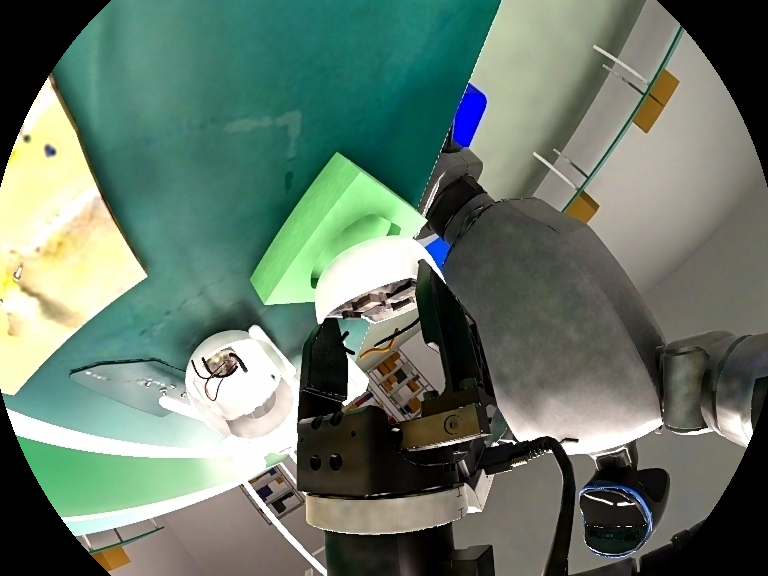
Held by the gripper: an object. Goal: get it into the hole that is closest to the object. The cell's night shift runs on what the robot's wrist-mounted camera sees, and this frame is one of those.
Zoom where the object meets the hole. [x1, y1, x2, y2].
[170, 80, 500, 410]
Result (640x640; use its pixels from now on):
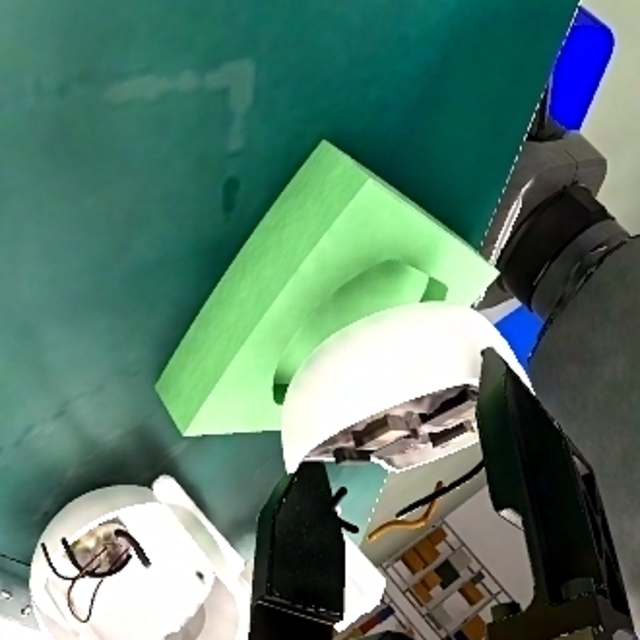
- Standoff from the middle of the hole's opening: 21.4 mm
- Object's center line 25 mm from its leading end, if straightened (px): (442, 410)
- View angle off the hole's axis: 64°
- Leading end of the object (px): (390, 354)
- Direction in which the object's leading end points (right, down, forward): [-0.33, -0.90, 0.30]
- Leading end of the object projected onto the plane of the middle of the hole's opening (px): (351, 310)

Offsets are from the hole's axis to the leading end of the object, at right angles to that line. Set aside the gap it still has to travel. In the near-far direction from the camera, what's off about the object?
It's too near the camera.

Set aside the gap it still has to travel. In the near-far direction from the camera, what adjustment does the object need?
Move it farther from the camera.

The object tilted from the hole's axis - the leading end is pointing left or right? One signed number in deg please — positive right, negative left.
+20

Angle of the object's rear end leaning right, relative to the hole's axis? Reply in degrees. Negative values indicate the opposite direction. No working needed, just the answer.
-20
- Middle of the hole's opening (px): (365, 341)
